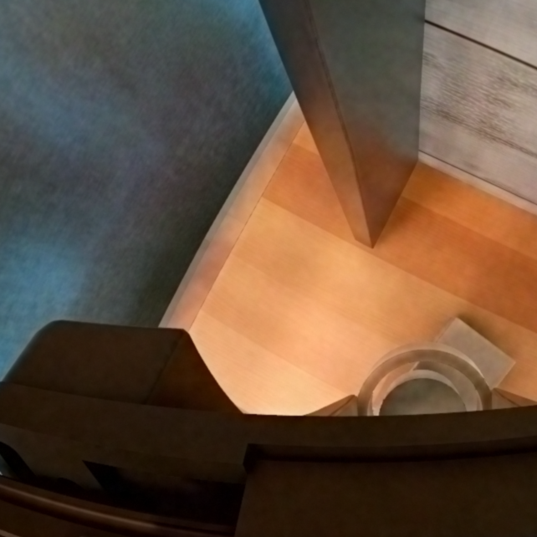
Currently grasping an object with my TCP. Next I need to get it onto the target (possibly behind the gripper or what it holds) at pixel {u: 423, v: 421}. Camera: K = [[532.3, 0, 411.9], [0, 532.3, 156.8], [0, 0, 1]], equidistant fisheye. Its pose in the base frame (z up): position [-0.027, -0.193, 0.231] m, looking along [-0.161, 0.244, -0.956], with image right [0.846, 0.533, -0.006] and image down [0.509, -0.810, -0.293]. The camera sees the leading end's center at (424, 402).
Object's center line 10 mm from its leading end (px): (424, 411)
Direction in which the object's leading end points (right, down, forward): [0.01, 0.20, 0.98]
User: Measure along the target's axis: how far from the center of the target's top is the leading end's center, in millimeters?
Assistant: Hard to tell when looking along the axis: roughly 0 to 6 mm. A look from the side would settle it.
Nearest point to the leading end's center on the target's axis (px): (423, 423)
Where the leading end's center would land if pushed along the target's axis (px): (424, 401)
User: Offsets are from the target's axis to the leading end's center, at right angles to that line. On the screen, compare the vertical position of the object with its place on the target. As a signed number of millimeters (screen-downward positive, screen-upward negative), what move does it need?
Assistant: +6.8 mm
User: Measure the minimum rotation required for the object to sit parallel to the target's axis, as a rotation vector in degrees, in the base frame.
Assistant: [-5, -3, 0]
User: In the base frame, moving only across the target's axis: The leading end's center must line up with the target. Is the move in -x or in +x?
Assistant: +x
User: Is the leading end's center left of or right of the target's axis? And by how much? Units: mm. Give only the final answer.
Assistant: Right, 0.4 mm
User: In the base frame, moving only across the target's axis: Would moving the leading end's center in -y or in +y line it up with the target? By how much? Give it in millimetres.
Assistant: -y, 5.9 mm
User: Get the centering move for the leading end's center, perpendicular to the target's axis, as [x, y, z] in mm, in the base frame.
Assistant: [3.3, -5.9, 0.0]
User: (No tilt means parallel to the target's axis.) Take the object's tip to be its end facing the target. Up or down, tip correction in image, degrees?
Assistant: Down 6°
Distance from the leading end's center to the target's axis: 6.8 mm
